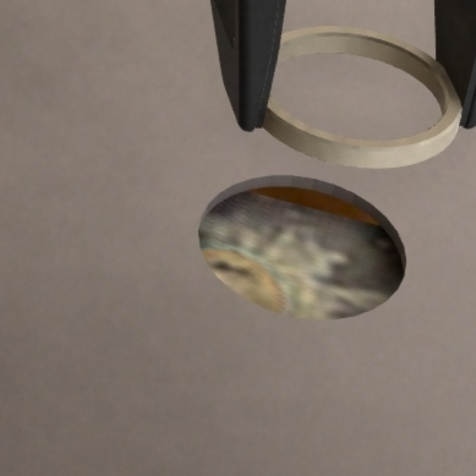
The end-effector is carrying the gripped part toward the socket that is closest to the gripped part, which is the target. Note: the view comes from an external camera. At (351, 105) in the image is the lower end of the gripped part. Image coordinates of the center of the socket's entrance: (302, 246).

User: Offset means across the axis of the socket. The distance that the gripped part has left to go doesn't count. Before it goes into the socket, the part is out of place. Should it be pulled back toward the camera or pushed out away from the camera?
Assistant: Pushed out
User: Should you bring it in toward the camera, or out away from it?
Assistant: Out away from it
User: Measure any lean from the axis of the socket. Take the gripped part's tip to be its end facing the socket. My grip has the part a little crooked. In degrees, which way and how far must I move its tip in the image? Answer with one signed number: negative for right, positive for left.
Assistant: 2°
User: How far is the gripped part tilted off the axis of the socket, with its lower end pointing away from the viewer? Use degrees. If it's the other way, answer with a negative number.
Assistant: -6
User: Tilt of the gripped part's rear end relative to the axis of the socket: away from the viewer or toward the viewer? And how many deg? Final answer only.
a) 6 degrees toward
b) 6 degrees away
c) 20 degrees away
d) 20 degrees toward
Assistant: b
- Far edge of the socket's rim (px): (319, 179)
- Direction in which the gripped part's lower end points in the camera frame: [-0.14, 0.80, 0.59]
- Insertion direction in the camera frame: [-0.16, 0.73, 0.67]
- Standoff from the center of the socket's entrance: 29.4 mm
